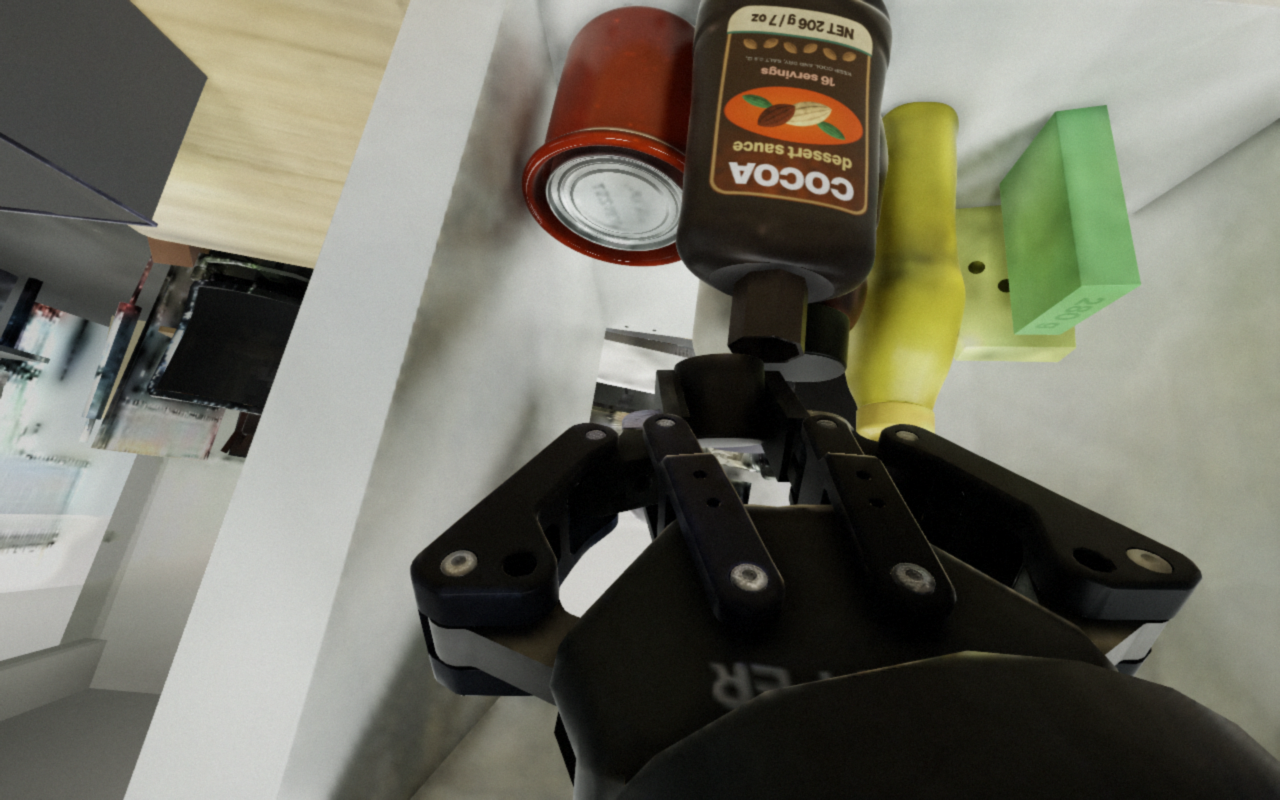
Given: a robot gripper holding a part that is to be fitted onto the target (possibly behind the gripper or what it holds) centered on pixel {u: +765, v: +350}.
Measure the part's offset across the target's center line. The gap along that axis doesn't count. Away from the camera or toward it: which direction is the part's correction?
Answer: Toward the camera.
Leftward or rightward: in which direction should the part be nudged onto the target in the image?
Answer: Rightward
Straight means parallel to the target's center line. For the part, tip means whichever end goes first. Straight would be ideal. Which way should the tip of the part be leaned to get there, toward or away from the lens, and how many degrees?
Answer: Away from the lens, 5°
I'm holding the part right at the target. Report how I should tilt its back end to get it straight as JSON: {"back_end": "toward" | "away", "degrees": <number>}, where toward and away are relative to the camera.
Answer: {"back_end": "toward", "degrees": 5}
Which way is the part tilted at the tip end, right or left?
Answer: Left
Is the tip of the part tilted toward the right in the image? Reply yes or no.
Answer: no
